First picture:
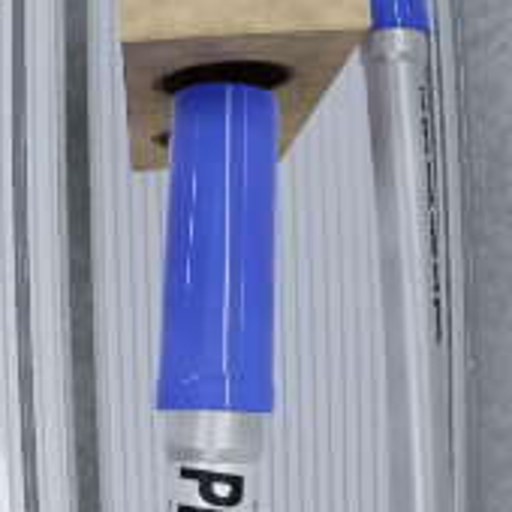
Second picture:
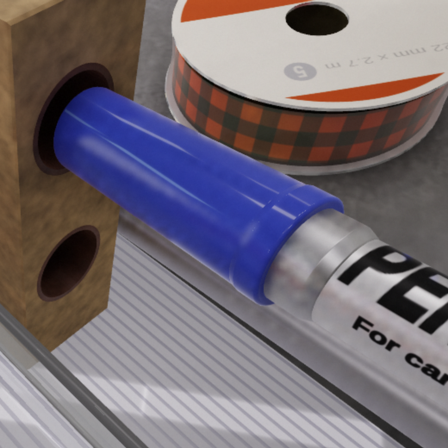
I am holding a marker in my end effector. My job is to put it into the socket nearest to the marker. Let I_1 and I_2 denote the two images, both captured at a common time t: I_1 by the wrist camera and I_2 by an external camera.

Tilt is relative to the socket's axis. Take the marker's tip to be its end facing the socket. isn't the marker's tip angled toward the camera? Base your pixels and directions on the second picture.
no
